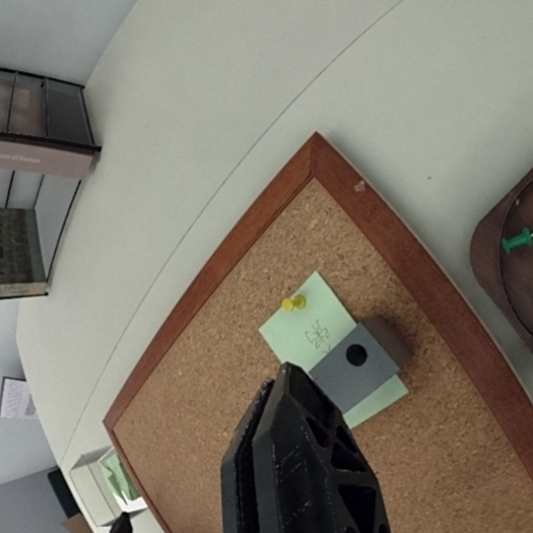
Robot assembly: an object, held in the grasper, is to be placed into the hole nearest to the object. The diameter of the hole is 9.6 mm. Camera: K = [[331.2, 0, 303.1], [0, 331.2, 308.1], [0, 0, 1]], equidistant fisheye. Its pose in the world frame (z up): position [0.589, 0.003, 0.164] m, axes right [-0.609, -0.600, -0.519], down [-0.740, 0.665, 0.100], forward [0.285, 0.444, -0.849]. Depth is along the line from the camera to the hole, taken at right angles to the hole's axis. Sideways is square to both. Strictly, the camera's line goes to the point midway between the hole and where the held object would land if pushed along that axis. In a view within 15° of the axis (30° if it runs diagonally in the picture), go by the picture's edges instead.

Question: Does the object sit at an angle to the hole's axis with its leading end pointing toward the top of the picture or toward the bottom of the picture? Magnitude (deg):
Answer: Hard to tell from this view: somewhere between 15 degrees up and 13 degrees down. I'd look again from closer, or from another side.
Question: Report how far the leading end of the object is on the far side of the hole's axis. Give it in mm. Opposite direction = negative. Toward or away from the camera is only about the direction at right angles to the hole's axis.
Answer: +2
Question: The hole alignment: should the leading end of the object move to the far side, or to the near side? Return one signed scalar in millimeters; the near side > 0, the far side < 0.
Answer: +2
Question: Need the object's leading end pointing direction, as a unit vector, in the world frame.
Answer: [0.02, -0.02, -1.00]
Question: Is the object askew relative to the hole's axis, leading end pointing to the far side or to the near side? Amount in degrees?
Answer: Hard to tell from this view: somewhere between 11 degrees to the near side and 17 degrees to the far side. A closer look or another angle would help.
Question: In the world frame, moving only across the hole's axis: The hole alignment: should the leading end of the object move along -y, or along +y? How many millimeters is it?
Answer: 2 mm -y
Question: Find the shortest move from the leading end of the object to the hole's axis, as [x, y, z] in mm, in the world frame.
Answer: [-0.3, -2.2, 0.0]
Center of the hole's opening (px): (356, 355)
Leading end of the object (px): (319, 377)
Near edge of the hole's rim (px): (365, 349)
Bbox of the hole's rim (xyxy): [345, 343, 367, 366]
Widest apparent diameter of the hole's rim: 23 px
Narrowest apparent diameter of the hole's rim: 21 px
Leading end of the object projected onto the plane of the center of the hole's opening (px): (352, 357)
